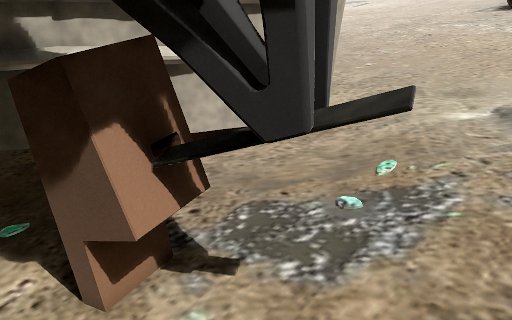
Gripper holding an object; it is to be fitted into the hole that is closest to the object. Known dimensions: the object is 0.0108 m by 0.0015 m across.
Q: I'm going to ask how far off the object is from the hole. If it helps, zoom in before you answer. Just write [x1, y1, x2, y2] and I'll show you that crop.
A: [90, 90, 270, 270]
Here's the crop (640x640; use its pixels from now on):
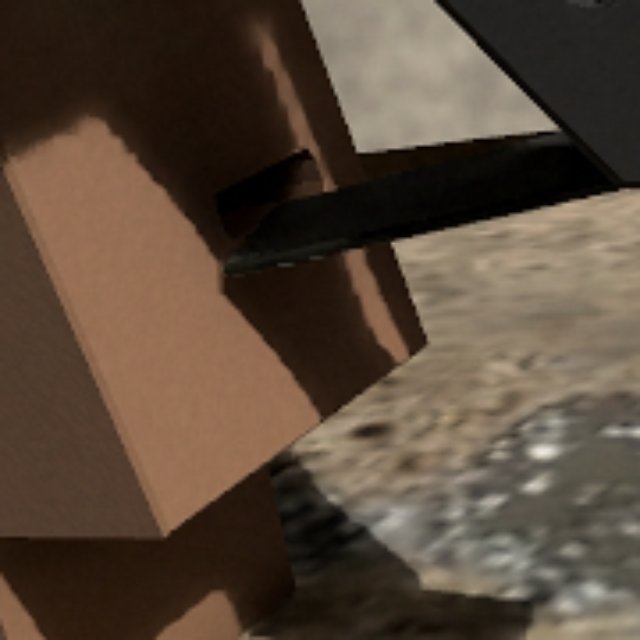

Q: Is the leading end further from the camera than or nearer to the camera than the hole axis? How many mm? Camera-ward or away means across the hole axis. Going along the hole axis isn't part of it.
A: Nearer, 4.8 mm

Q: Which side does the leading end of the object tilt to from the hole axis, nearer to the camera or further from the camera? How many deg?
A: Nearer, 3.8 degrees

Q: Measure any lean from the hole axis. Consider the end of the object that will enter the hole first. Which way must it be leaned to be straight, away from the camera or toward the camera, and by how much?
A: Away from the camera, 3.8°

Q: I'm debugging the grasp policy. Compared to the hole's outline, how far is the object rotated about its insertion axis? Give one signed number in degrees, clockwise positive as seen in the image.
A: -14.4°

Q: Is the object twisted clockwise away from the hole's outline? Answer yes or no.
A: No

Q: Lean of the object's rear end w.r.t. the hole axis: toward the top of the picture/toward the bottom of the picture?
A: Up

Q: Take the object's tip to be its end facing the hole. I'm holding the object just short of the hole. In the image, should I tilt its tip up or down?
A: Up
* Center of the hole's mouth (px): (271, 193)
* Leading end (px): (251, 241)
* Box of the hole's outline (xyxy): [211, 145, 327, 245]
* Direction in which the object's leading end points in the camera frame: [-0.83, 0.17, 0.54]
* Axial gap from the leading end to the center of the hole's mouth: 1.3 mm
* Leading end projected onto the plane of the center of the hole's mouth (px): (242, 242)
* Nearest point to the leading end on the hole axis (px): (280, 192)
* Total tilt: 4.9 degrees
